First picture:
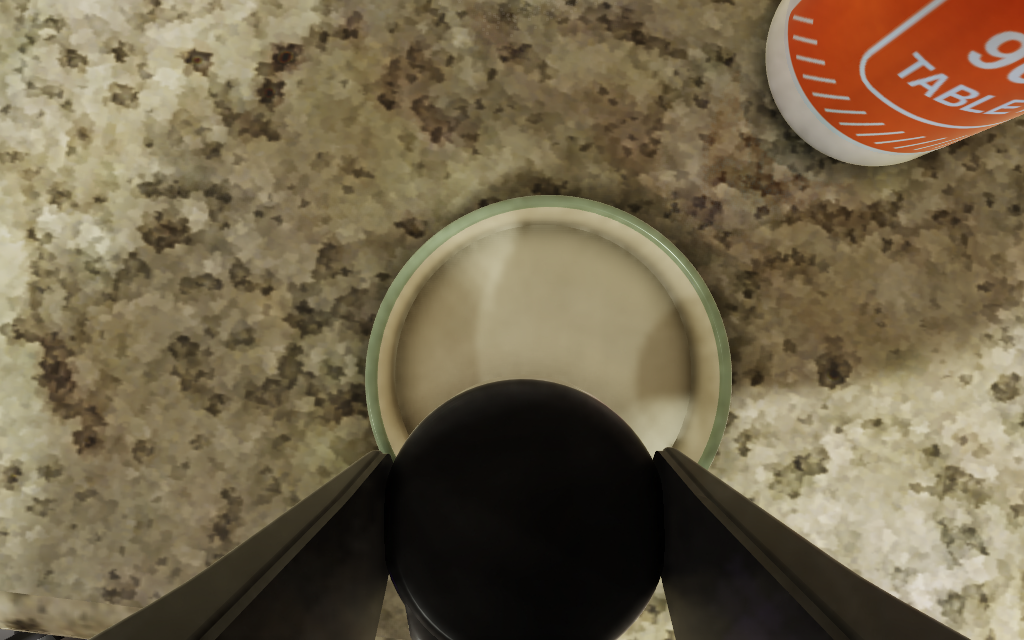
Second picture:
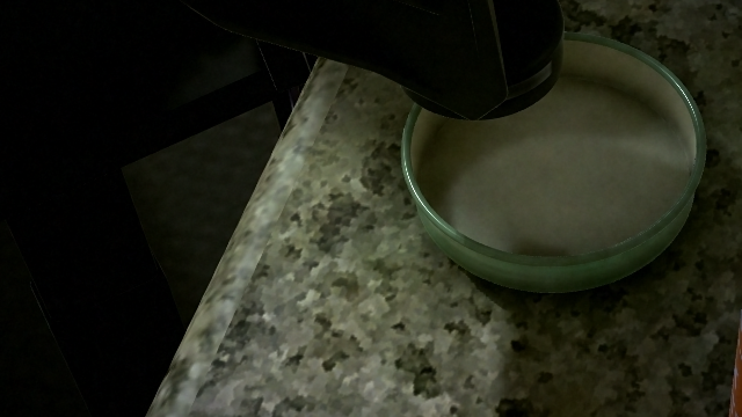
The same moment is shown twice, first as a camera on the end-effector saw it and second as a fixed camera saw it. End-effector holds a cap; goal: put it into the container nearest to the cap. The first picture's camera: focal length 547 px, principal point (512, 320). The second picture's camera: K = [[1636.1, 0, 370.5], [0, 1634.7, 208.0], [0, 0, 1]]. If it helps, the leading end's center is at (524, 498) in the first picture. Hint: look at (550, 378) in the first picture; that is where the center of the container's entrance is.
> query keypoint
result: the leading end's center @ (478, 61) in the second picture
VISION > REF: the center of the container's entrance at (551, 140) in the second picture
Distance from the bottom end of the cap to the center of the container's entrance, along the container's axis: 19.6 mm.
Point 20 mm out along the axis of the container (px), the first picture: (561, 388)
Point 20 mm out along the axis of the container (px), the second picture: (549, 85)
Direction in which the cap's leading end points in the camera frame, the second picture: [0.09, 0.66, 0.75]
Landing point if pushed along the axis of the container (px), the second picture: (483, 115)
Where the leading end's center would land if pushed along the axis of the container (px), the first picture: (519, 468)
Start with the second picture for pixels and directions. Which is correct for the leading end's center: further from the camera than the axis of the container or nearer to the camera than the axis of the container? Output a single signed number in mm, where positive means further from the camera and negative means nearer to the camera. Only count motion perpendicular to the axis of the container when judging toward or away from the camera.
9
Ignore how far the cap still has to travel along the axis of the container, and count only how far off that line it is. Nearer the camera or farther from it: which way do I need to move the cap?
Nearer the camera.
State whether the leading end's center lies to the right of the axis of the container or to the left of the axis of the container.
Left
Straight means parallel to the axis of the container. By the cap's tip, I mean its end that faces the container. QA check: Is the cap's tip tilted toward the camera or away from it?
The tip is tilted 3.6° toward the camera.
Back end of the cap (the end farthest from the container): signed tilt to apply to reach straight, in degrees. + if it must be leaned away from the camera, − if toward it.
-3.6°
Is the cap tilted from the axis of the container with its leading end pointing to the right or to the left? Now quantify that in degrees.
Left, 1.2 degrees
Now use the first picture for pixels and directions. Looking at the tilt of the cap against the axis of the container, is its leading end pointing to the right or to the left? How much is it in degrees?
Right, 3.7 degrees
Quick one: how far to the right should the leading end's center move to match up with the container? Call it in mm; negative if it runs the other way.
6
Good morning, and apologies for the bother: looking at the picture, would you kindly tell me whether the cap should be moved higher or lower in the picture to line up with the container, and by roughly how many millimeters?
Higher, by 18 mm
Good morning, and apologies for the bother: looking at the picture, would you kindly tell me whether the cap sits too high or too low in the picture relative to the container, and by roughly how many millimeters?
Too low, by 18 mm
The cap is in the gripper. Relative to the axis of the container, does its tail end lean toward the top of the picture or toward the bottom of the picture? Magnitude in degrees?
Up, 0.5 degrees
